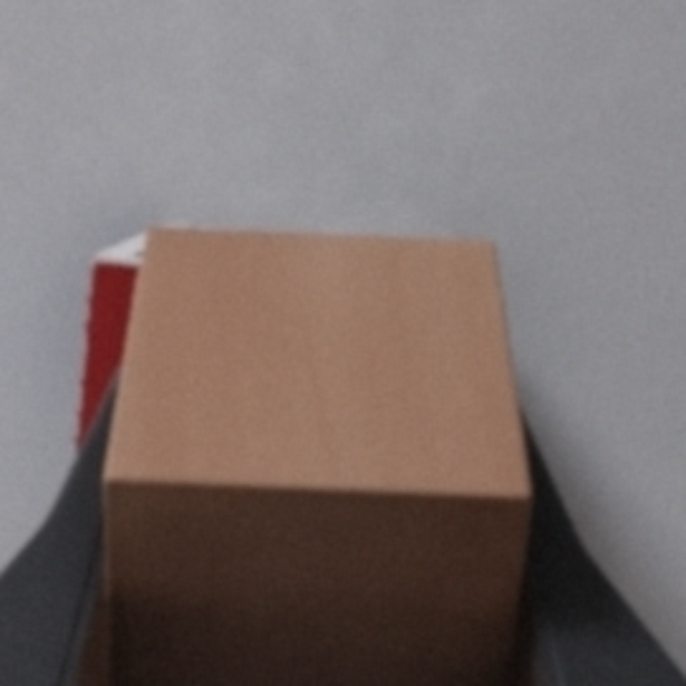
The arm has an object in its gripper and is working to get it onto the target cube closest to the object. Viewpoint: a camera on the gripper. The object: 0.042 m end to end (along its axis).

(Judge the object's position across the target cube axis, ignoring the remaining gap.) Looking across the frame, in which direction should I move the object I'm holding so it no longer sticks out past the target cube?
To the left.
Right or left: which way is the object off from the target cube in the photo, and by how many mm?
Right, 13.1 mm
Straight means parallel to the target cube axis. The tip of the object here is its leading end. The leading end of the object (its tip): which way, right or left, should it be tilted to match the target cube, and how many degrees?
Right, 8°
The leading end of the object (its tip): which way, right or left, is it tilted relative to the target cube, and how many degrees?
Left, 8°
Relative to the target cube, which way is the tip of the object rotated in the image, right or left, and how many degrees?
Left, 8 degrees
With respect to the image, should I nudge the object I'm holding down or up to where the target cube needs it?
down
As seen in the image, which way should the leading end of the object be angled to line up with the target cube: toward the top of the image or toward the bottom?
bottom
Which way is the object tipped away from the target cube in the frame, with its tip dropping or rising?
rising
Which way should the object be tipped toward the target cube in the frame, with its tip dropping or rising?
dropping
